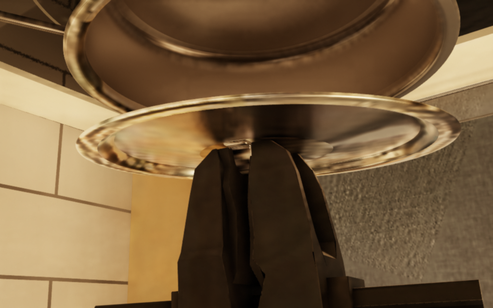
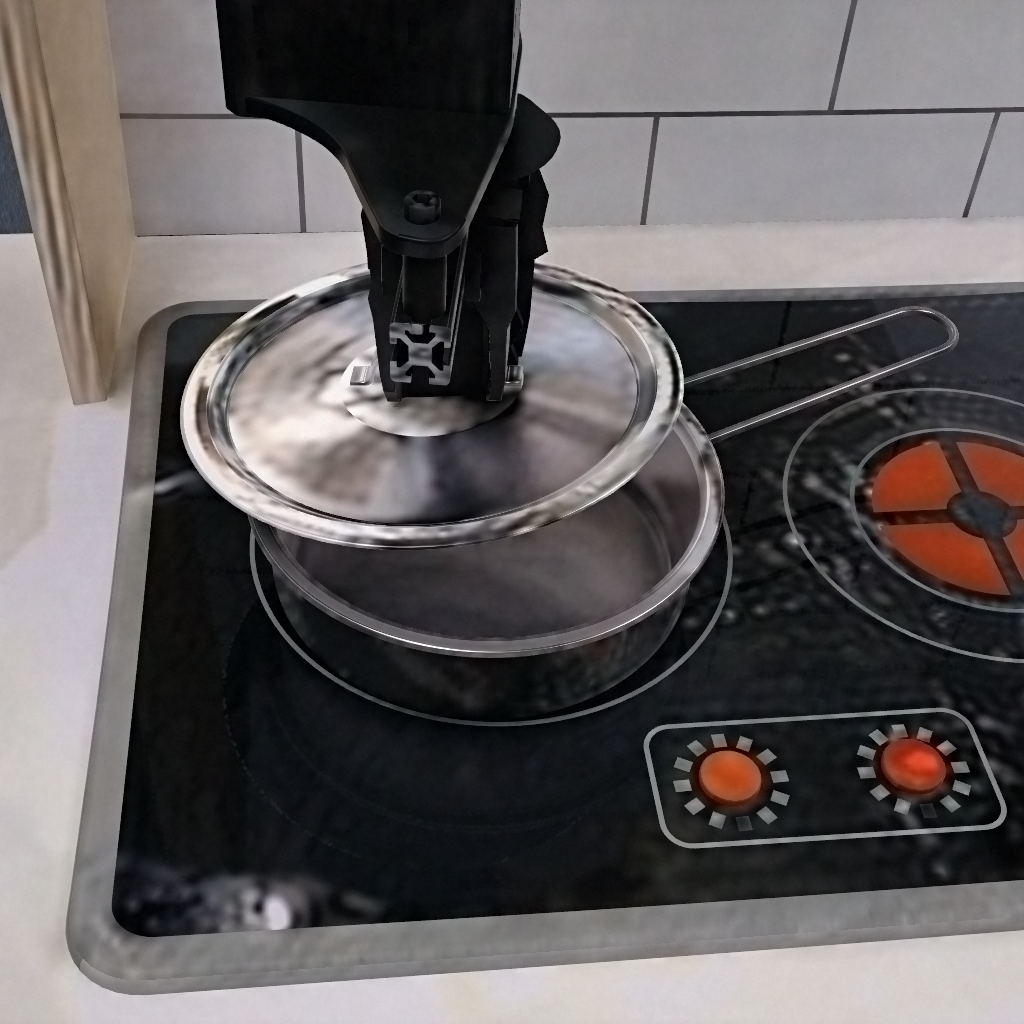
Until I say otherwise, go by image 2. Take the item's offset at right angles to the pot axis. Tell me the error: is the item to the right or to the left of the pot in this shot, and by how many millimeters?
To the left, 11 millimeters
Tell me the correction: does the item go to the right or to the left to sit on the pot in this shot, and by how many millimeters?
To the right, 11 millimeters
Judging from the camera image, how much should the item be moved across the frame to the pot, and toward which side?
11 mm toward the right
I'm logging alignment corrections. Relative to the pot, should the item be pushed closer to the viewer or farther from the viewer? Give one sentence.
It should be pushed closer to the viewer.
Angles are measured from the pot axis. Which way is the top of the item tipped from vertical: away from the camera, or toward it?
away
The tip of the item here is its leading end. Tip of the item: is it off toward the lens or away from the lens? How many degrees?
Toward the lens, 4°
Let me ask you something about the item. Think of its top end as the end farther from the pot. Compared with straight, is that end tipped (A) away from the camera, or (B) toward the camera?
A
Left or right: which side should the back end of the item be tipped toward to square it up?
Right
